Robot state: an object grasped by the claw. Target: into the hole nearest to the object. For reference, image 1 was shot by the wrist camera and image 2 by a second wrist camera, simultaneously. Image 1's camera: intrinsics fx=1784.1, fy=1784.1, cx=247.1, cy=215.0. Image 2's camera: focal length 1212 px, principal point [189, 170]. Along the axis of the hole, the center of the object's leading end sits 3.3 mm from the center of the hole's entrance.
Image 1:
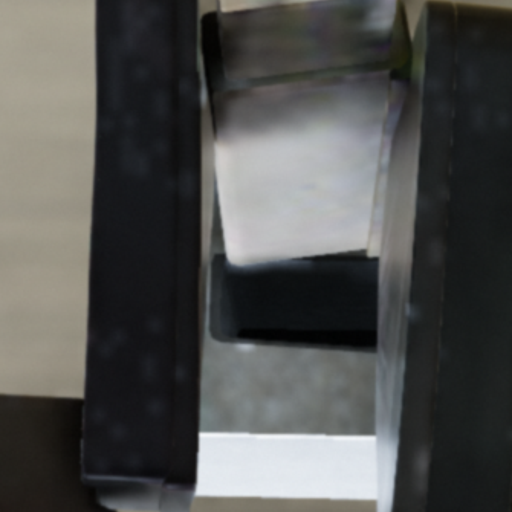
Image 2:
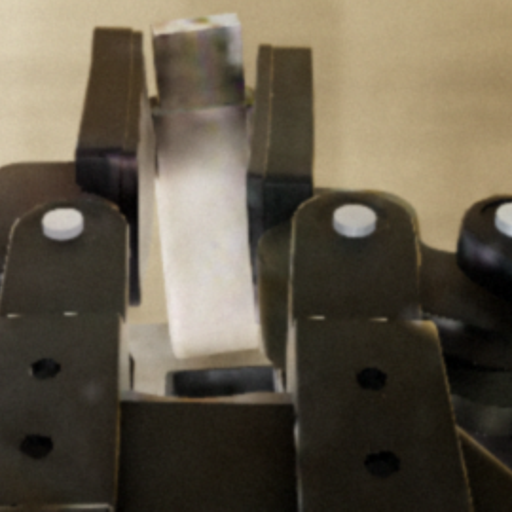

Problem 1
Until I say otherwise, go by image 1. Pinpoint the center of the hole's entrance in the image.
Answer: [305, 303]

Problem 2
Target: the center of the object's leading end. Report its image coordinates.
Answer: [303, 230]

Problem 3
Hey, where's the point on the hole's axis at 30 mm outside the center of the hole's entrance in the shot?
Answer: [299, 209]

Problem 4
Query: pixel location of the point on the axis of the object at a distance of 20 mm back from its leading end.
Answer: [304, 154]

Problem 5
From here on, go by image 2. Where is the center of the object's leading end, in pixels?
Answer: [220, 345]

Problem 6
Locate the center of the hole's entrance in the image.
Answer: [224, 387]

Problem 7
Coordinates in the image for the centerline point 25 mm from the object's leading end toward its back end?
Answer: [210, 206]

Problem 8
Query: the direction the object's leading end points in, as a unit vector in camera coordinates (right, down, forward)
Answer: [0.07, 0.87, 0.49]

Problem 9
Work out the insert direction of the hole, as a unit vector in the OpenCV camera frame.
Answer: [0.09, 0.85, 0.51]

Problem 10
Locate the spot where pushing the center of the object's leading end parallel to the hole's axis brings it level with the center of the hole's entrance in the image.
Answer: [222, 361]

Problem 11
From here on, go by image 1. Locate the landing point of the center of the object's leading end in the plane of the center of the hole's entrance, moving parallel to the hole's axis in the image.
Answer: [303, 239]

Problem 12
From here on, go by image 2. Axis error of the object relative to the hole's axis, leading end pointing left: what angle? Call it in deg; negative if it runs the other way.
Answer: +1.4

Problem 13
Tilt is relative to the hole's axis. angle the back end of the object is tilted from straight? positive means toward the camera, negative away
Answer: -1.9°

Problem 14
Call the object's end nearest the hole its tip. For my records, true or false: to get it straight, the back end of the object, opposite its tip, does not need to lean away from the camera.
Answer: True

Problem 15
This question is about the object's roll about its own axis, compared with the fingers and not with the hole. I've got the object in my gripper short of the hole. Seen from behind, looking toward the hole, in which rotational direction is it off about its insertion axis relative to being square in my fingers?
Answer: Counter-clockwise

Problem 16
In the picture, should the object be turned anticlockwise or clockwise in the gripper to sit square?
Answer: clockwise

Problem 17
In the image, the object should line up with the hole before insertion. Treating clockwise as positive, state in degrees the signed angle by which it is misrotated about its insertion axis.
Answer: -9.1°

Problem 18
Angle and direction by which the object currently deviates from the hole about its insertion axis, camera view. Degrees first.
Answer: 9.1° counterclockwise

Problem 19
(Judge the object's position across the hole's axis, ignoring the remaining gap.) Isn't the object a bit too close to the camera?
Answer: No

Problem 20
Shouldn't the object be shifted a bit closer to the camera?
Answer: Yes

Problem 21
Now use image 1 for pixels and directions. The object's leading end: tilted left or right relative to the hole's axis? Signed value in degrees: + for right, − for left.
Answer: -1.4

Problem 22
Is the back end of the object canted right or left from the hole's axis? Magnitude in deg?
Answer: 1.4° right
